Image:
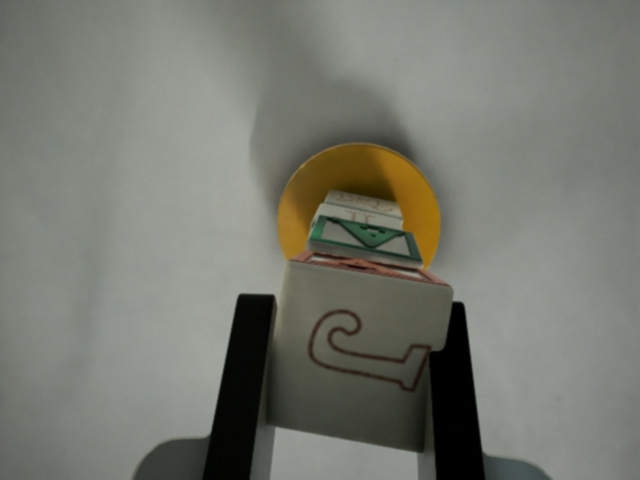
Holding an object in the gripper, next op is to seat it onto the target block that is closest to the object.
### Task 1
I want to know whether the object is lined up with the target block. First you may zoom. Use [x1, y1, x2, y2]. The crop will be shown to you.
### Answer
[230, 120, 550, 440]
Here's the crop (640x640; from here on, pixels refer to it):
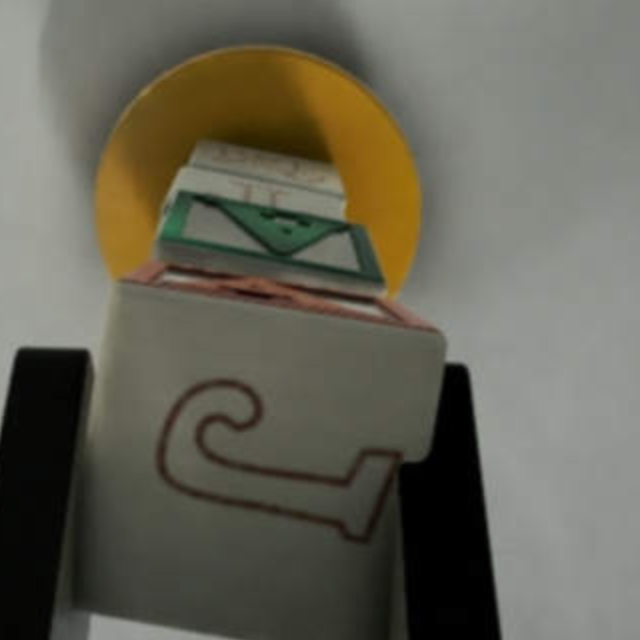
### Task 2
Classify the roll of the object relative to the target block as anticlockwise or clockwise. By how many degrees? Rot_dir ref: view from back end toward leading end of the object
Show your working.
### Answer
Across its leading end, its midline runs from (123,384) to (377,426)
Matched to the target block, that would run from (124,379) to (376,431)
So it's rolled about 2° anticlockwise
=> 2° anticlockwise
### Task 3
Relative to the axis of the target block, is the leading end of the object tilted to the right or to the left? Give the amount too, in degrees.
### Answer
1° left
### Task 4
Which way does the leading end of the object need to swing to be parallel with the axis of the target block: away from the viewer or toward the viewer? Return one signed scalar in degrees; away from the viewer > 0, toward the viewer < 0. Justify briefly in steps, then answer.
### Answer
If it were straight, the object would be seen about 25° from end-on
It's seen about 12° from end-on
Its back end leans 25 - 12 = 13° toward the viewer, so its leading end points away from the viewer
=> -13
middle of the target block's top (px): (247,372)
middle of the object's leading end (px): (249,405)
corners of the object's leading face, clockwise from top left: (143,258), (398,299), (356,552), (104,508)
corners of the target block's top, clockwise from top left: (152,236), (392,283), (338,500), (114,454)
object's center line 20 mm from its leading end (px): (250,446)
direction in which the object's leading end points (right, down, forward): [0.06, -0.04, 1.00]
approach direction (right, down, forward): [0.09, -0.26, 0.96]
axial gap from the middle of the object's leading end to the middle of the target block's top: 10.5 mm
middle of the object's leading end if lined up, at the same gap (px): (245,406)
